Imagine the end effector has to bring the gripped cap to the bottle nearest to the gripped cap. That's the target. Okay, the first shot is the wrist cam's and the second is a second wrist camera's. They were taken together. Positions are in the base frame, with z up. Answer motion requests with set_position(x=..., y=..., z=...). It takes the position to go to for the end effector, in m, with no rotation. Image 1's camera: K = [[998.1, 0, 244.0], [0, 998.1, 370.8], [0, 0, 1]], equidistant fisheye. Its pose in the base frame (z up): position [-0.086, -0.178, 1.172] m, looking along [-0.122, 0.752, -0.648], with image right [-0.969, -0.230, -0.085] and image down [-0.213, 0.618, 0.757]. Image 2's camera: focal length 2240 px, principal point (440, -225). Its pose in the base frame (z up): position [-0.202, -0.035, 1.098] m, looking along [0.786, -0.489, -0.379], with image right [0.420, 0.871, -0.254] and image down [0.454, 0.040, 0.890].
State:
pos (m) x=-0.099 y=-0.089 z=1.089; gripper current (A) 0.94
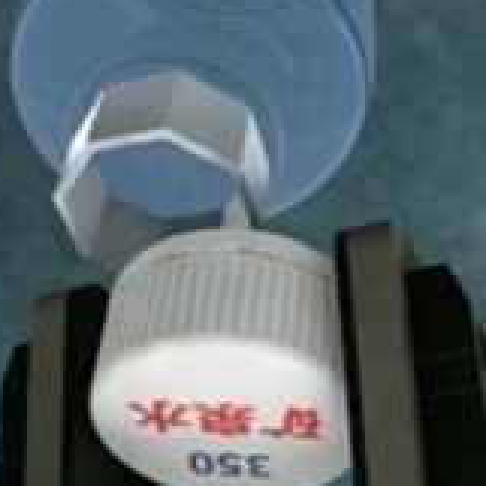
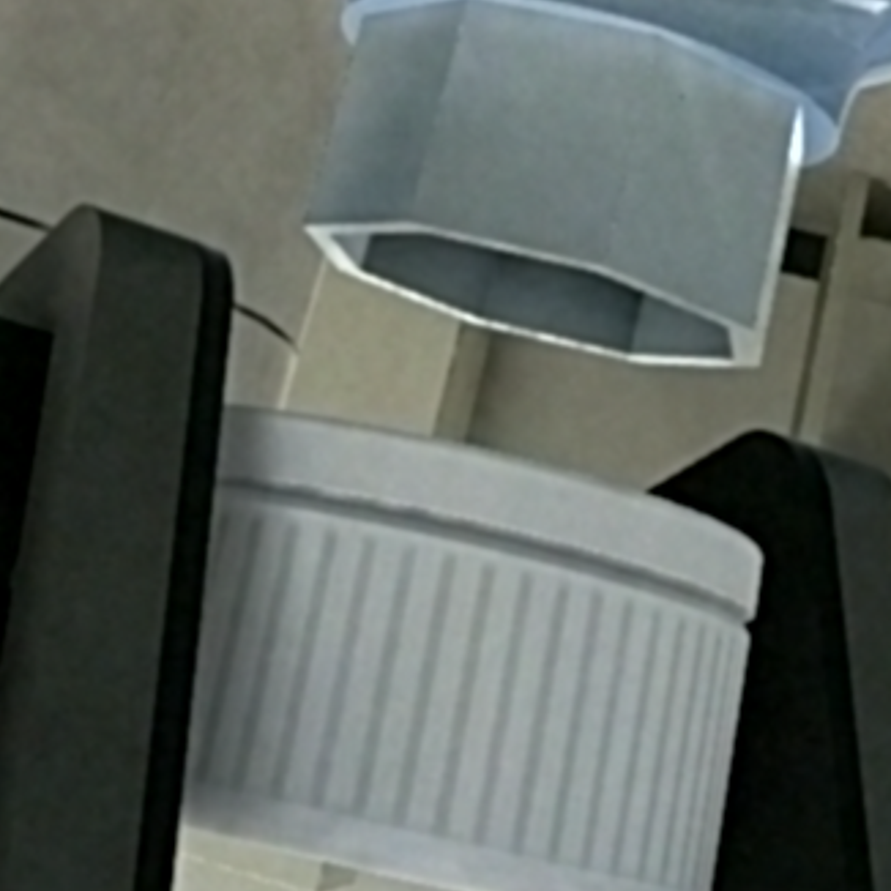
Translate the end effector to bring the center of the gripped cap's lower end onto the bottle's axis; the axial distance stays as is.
set_position(x=-0.086, y=-0.092, z=1.089)
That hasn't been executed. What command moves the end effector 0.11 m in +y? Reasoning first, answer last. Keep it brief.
Now at x=-0.099 y=-0.089 z=1.089
Move by x=0.000 y=0.110 z=0.000
x: -0.099 + 0.000 = -0.099
y: -0.089 + 0.110 = 0.021
z: 1.089 + 0.000 = 1.089
So: set_position(x=-0.099, y=0.021, z=1.089)
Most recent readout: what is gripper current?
0.94 A
